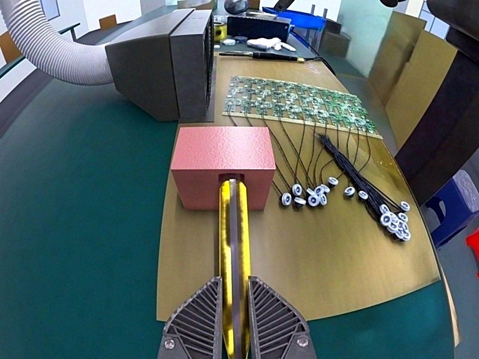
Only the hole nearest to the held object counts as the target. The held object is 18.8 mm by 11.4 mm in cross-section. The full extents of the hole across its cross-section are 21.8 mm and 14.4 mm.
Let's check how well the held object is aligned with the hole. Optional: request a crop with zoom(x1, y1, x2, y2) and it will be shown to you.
zoom(170, 140, 320, 290)
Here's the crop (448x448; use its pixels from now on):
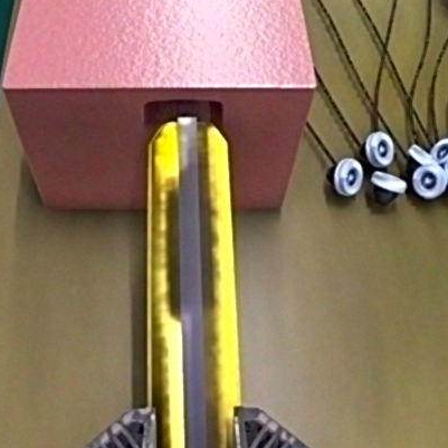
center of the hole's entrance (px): [183, 116]
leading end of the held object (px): [187, 130]
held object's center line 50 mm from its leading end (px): [192, 330]
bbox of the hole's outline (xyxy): [141, 99, 225, 132]
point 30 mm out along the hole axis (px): [185, 218]
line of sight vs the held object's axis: 59°
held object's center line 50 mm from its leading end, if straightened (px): [192, 325]
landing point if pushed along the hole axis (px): [187, 104]
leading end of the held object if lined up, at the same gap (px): [184, 141]
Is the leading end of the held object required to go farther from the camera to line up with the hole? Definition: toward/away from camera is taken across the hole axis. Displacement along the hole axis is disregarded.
yes
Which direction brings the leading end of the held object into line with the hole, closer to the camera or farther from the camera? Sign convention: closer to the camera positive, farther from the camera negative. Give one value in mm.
-5.0
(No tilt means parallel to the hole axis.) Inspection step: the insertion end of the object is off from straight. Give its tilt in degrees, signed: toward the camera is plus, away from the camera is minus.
4°
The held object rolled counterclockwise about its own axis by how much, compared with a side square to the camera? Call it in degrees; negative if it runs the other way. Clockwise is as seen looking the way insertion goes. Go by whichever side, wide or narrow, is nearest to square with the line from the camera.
1
